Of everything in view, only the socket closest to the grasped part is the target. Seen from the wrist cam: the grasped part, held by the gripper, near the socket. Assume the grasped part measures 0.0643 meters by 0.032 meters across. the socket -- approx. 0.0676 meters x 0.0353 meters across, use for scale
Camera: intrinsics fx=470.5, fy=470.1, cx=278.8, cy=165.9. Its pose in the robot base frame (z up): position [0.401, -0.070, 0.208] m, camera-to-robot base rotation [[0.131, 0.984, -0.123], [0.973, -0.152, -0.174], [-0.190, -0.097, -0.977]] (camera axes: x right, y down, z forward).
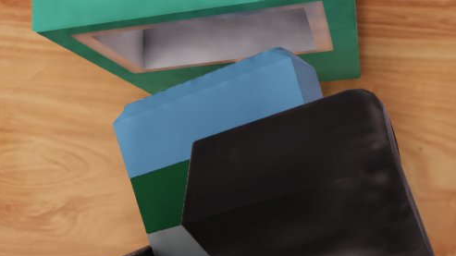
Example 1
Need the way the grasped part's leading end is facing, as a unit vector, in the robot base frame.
[-0.98, -0.14, 0.16]

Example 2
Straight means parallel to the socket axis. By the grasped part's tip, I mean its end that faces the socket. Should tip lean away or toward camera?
away

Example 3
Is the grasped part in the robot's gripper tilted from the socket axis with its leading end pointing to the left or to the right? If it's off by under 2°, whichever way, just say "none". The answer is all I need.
left

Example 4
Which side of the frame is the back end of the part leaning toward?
Right

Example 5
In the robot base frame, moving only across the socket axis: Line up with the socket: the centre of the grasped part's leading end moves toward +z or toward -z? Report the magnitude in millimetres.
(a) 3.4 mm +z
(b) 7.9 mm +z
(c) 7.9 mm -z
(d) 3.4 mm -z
a

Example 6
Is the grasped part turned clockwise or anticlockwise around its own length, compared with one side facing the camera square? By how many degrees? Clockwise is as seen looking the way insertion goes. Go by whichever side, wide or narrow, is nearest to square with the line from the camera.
anticlockwise, 22°

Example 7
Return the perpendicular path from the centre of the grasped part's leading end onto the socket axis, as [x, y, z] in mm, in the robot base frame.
[0.1, 1.4, 3.4]

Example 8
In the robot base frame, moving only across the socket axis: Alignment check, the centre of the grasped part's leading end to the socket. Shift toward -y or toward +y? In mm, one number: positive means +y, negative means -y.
+1.4

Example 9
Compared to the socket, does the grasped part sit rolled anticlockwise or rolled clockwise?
anticlockwise

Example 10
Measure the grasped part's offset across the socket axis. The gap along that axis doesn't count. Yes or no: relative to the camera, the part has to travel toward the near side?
Yes

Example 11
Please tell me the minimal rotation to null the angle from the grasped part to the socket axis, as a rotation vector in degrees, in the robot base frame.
[-1, -9, -12]
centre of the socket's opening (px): [211, 43]
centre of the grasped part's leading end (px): [212, 81]
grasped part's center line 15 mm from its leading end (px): [225, 123]
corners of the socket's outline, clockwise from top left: [90, 36], [303, 7], [317, 49], [143, 69]
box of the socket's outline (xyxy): [90, 7, 317, 69]
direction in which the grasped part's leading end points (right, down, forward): [-0.29, -0.96, -0.01]
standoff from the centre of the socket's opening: 12.0 mm
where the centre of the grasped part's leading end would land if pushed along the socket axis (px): [211, 47]
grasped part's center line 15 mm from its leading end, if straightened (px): [214, 124]
